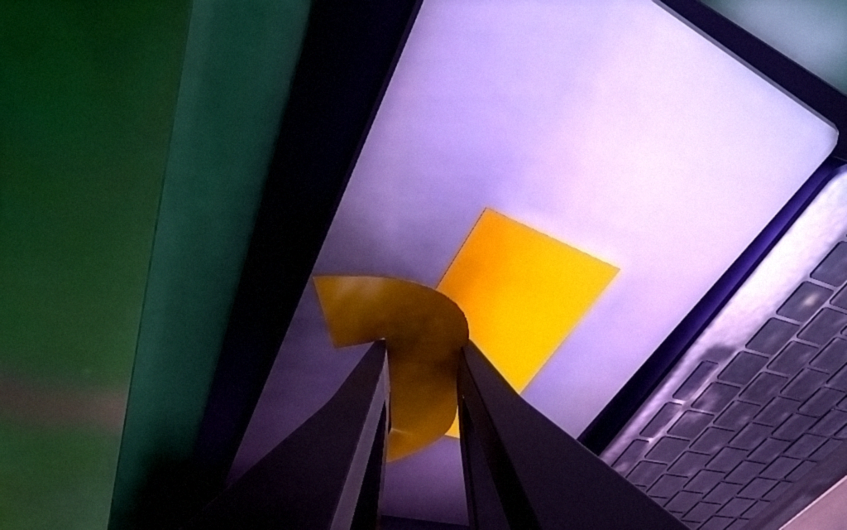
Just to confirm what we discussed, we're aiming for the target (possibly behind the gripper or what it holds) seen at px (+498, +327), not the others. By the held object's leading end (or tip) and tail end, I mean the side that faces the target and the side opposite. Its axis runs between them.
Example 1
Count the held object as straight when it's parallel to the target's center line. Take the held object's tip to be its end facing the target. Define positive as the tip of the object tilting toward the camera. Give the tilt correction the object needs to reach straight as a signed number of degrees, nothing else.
-19
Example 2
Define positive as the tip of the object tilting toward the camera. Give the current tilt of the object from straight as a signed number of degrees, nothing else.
19
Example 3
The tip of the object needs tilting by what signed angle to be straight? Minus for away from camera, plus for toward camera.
-19°
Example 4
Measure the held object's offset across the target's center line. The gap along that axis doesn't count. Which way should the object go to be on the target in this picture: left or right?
right
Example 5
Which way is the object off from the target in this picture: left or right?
left
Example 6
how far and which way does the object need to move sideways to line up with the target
29.9 mm right
